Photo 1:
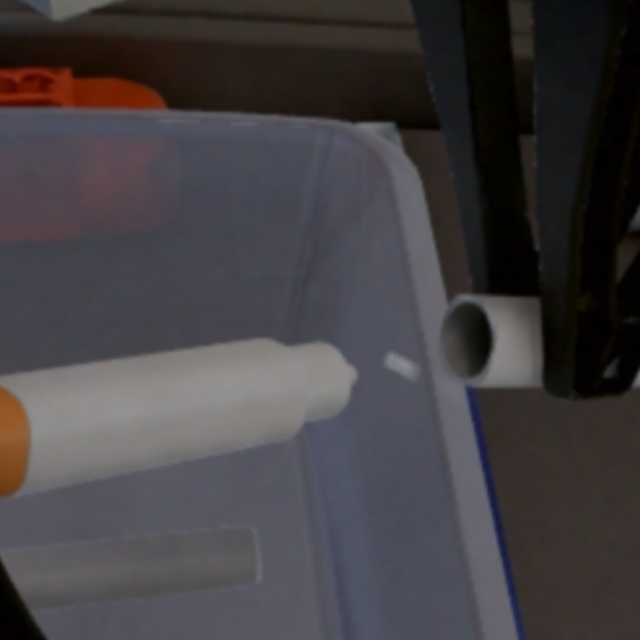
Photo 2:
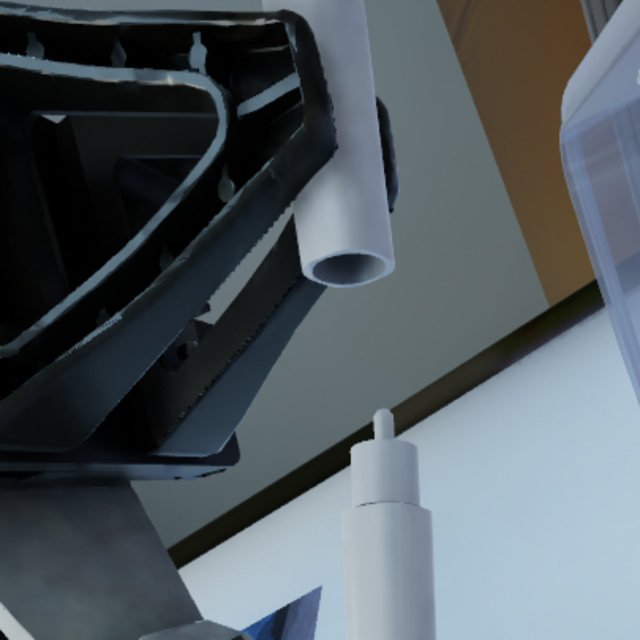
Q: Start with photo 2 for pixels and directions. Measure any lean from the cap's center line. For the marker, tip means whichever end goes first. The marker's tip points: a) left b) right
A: b

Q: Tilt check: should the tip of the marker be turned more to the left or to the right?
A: left

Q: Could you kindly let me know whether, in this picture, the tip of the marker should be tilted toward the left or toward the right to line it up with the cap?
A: The tip should be tilted toward the left.

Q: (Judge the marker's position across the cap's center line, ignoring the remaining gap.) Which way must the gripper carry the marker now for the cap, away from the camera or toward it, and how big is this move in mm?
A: Away from the camera, 4 mm.

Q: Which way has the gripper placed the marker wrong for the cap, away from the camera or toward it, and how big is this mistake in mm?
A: Toward the camera, 4 mm.

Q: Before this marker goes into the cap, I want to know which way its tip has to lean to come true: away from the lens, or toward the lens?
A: Toward the lens

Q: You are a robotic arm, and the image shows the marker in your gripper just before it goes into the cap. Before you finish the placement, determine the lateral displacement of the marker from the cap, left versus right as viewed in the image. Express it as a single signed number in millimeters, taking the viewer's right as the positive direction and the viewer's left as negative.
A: +2 mm

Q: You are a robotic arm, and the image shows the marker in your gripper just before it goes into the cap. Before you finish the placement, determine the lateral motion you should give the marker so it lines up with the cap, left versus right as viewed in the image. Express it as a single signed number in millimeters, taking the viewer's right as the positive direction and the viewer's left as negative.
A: -2 mm
